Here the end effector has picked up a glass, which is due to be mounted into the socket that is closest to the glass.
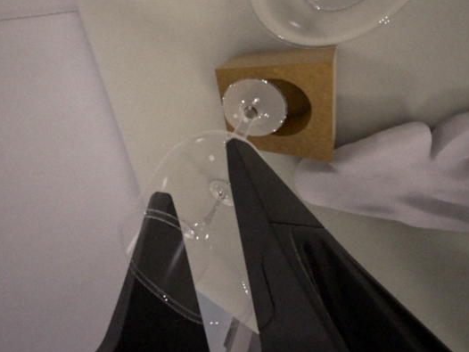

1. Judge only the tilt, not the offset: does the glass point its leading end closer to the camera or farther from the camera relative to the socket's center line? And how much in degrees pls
7.7 degrees farther
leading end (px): [252, 107]
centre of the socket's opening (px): [275, 108]
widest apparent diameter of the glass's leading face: 66 px
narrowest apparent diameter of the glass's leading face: 57 px
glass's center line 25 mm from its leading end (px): [246, 120]
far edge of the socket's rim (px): [260, 129]
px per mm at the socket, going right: 1.2
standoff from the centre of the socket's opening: 1.1 cm
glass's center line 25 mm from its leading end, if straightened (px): [242, 121]
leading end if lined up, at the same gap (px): [272, 114]
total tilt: 9.7 degrees
